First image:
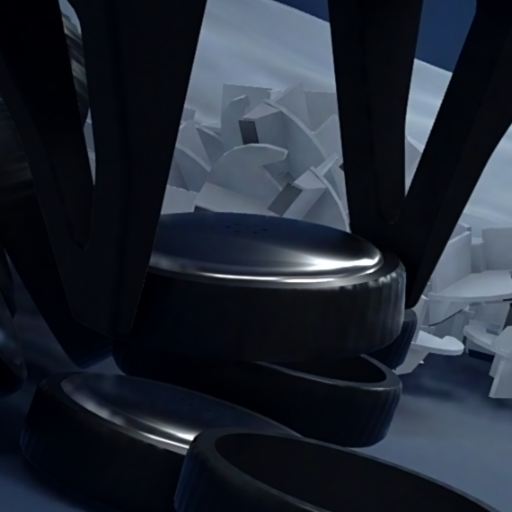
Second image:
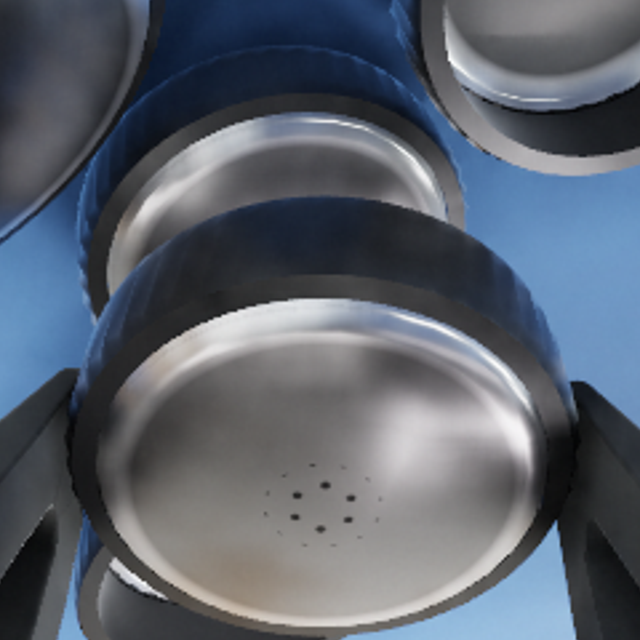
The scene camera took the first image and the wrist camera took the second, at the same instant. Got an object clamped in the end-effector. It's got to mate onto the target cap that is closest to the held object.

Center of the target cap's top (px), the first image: [199, 404]
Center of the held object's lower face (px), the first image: [239, 319]
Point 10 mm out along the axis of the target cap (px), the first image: [216, 351]
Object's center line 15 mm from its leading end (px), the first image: [245, 236]
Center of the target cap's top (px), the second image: [290, 277]
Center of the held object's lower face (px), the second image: [323, 389]
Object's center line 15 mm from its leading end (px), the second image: [323, 496]
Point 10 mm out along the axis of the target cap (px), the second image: [306, 329]
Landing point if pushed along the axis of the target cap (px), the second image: [294, 294]
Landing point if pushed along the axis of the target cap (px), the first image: [211, 410]
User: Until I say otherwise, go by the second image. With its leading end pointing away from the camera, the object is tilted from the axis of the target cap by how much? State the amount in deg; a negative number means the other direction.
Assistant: 6
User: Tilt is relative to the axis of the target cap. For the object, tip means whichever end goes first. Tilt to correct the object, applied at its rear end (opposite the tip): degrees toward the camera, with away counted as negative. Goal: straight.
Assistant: -6°
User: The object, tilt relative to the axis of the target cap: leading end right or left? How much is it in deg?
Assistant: Right, 13 deg
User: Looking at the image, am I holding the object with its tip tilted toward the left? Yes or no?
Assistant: No
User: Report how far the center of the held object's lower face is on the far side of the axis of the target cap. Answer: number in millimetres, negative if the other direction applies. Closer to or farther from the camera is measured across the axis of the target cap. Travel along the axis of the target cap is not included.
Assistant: 3
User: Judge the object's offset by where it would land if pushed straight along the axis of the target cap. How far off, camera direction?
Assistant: 3 mm too far from the camera.
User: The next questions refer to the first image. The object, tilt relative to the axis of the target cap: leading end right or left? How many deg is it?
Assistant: Right, 13 deg
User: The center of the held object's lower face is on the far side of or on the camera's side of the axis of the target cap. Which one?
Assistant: Camera's side
